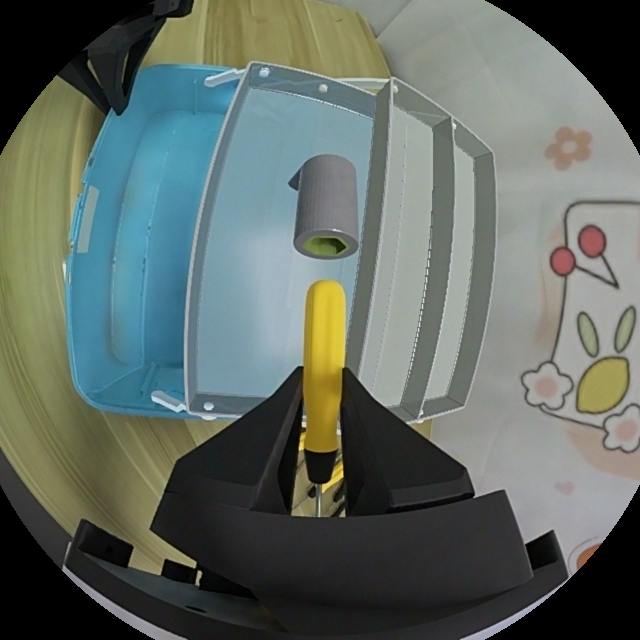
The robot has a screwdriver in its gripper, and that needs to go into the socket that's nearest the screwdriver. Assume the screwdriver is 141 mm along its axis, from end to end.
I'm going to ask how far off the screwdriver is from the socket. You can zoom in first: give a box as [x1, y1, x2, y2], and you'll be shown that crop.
[210, 160, 440, 390]
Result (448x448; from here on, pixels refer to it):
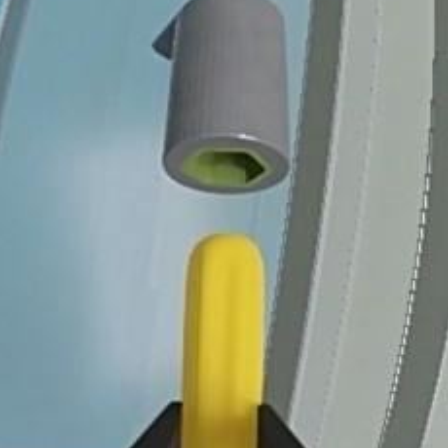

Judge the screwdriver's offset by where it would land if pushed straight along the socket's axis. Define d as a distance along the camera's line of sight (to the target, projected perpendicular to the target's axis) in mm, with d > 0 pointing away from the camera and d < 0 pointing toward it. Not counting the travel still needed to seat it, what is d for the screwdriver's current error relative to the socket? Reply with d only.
2

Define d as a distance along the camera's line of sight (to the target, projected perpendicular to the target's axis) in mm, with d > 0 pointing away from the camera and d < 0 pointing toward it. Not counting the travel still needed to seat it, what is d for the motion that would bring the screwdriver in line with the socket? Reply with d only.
-2

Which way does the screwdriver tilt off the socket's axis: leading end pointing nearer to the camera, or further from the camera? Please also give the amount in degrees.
2 deg nearer

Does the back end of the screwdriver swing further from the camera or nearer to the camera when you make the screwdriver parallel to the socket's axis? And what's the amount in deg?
2 deg nearer

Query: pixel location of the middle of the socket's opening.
(226,168)

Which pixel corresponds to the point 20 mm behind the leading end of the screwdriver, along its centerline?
(223,319)

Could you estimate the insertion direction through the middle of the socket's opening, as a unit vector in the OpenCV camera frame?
[0.04, -0.98, 0.18]

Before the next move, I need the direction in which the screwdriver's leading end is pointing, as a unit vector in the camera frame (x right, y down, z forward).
[0.03, -0.99, 0.15]

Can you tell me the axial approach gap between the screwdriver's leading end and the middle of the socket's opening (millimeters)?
18

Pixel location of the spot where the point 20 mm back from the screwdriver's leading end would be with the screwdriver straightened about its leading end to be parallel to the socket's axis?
(222,319)

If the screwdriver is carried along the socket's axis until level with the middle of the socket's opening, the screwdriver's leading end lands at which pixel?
(228,171)

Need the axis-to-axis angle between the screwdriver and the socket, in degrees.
2
